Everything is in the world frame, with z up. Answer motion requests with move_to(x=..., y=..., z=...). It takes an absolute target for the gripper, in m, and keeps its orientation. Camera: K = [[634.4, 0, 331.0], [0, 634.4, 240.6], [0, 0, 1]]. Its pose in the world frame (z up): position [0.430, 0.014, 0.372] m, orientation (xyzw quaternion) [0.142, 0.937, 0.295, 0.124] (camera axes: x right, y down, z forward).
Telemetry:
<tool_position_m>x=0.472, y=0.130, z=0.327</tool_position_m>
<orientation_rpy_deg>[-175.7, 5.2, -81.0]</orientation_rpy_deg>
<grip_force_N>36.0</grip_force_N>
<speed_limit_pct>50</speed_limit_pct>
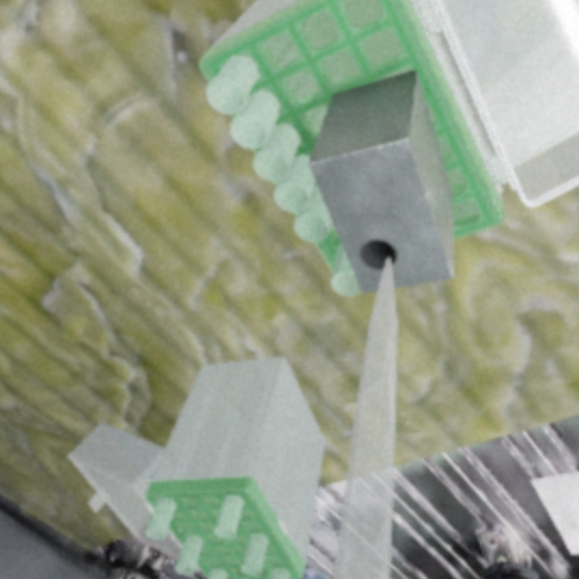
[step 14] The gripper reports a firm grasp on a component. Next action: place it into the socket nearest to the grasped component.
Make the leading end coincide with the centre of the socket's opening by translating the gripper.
move_to(x=0.476, y=0.129, z=0.325)
